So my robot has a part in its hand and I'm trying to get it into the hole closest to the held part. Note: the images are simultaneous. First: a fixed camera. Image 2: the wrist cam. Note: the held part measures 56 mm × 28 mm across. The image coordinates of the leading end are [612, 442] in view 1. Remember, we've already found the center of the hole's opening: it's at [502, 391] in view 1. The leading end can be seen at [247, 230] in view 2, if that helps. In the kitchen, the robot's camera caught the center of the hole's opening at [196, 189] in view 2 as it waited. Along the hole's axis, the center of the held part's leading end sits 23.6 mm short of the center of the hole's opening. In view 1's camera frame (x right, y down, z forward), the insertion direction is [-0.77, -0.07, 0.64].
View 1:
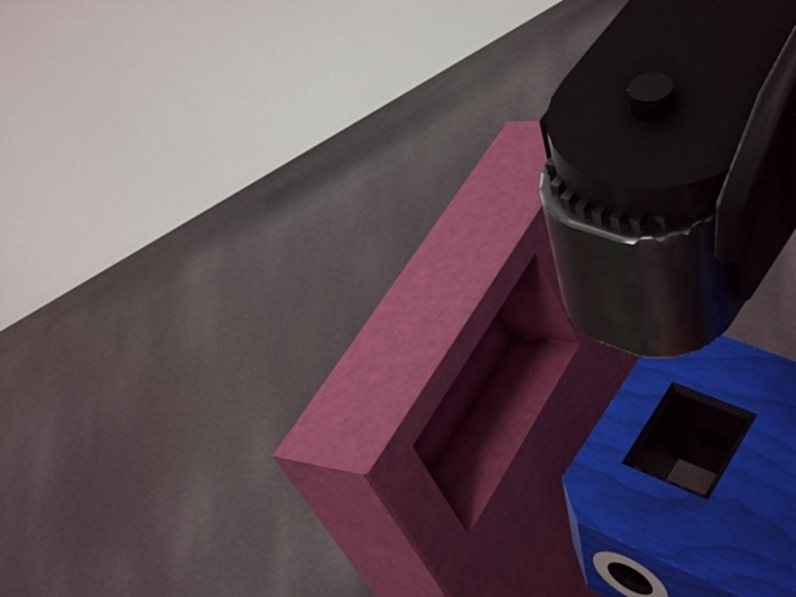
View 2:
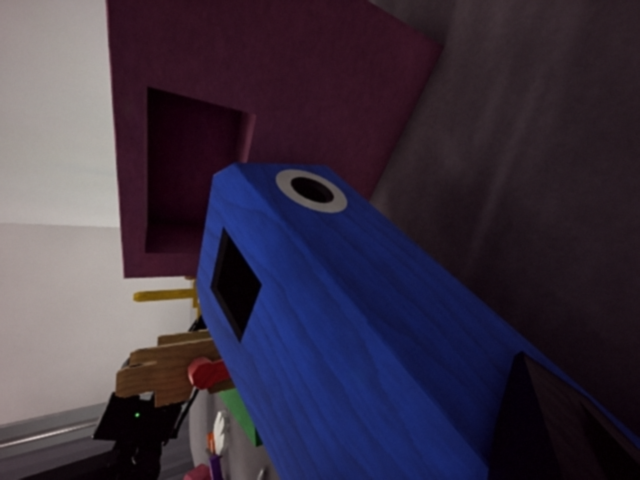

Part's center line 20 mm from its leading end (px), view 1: [695, 477]
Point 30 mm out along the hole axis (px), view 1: [617, 407]
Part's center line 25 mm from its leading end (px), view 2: [289, 288]
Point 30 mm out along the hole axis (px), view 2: [203, 242]
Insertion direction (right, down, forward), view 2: [-0.38, -0.61, 0.69]
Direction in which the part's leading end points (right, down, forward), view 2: [-0.59, -0.65, 0.48]
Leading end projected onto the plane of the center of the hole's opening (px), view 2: [234, 193]
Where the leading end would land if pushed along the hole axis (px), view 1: [523, 428]

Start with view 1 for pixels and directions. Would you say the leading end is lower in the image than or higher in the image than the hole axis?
Lower

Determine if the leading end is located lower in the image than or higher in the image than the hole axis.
Lower

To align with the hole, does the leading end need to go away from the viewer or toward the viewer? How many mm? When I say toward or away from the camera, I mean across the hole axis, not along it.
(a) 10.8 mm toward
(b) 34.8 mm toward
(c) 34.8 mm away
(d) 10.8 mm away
a

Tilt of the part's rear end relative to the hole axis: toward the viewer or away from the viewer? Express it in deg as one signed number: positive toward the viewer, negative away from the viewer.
-11

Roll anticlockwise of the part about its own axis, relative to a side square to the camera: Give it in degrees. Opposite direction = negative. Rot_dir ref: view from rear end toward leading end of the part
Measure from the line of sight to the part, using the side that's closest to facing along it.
-30

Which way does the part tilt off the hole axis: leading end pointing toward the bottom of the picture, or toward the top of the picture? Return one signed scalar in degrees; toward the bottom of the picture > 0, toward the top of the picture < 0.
-13
